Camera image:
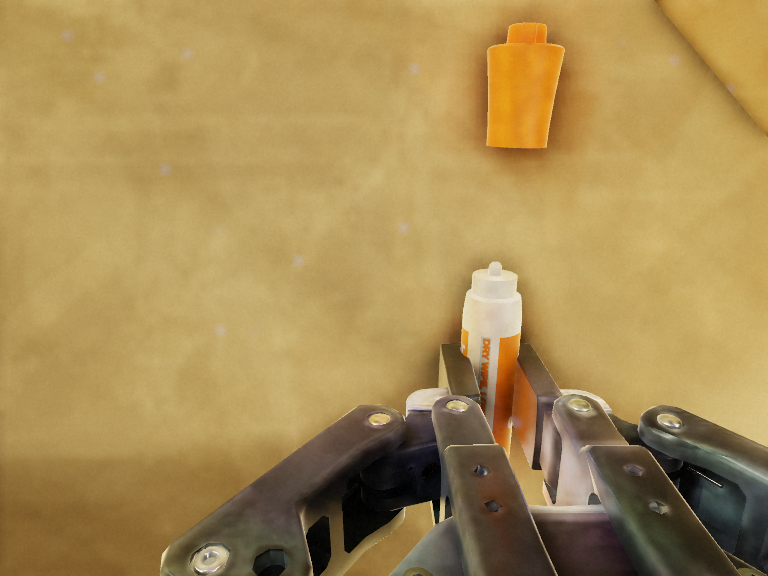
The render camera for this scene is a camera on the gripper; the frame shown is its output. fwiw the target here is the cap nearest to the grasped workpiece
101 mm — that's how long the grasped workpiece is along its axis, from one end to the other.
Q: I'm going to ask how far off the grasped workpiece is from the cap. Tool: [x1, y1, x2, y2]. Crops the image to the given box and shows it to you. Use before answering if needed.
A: [330, 100, 650, 420]
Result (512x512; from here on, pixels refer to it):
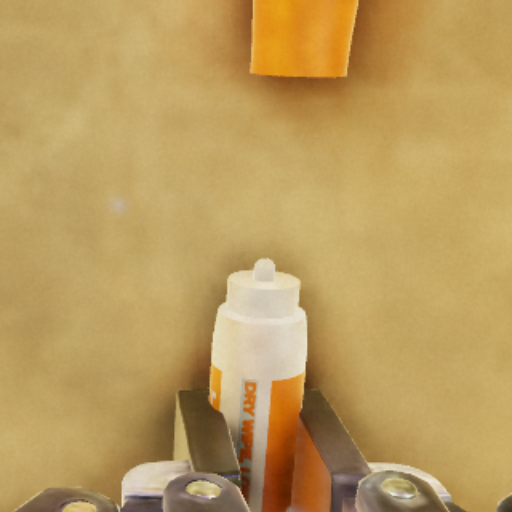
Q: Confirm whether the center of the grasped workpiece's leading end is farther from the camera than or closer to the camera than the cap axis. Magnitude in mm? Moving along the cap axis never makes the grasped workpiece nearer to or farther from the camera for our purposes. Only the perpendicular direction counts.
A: Can't tell exactly from this view: somewhere between 15 mm closer and 4 mm farther. I'd look again from closer, or from another side.
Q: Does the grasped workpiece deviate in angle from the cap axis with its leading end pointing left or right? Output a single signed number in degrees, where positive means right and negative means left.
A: -1
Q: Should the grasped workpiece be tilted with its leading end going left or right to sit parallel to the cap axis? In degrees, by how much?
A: 1 degree right
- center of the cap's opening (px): (297, 73)
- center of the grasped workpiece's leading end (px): (265, 258)
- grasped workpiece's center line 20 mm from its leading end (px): (257, 362)
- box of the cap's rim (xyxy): [255, 71, 341, 76]
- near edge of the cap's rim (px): (297, 76)
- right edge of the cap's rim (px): (341, 75)
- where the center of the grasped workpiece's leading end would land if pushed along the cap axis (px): (282, 73)
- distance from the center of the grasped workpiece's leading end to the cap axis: 2 mm
